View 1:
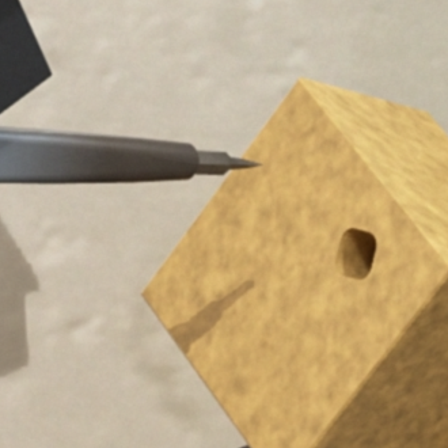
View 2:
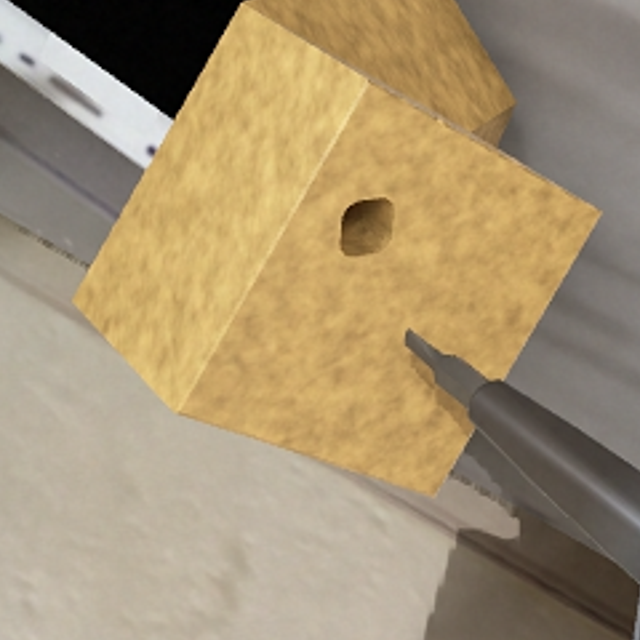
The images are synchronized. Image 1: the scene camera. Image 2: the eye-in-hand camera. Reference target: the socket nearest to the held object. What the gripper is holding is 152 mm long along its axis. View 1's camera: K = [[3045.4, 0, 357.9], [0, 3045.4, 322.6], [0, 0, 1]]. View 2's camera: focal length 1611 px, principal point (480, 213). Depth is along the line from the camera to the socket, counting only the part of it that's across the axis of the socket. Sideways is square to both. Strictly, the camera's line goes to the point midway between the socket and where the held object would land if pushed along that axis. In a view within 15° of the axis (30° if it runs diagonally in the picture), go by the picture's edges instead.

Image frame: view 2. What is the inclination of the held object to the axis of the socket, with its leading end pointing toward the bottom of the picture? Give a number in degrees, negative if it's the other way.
0

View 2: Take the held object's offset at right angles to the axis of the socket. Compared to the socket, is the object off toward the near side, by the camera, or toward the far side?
Toward the near side, 7.9 mm.

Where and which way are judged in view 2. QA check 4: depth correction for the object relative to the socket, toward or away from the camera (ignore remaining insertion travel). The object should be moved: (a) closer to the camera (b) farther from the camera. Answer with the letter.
b

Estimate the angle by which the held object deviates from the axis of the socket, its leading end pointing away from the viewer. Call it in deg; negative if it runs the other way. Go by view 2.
-12

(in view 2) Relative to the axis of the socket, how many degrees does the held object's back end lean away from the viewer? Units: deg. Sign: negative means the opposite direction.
+12

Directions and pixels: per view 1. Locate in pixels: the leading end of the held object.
(258, 164)

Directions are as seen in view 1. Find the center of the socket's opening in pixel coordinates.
(355, 253)

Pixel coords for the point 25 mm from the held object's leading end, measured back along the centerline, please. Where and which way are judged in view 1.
(137, 159)

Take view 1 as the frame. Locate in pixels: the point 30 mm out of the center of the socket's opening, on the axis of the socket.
(239, 229)

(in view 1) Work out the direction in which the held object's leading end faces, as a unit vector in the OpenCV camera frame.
[0.76, 0.00, 0.64]

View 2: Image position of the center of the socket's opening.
(367, 227)

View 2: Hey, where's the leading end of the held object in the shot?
(405, 336)

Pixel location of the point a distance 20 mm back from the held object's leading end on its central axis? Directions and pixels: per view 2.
(516, 425)

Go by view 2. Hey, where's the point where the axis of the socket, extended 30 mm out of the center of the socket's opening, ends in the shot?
(490, 318)

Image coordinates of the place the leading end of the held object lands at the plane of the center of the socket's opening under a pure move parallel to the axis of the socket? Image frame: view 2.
(295, 246)

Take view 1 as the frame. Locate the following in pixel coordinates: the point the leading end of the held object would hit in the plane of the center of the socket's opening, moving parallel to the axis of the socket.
(366, 189)
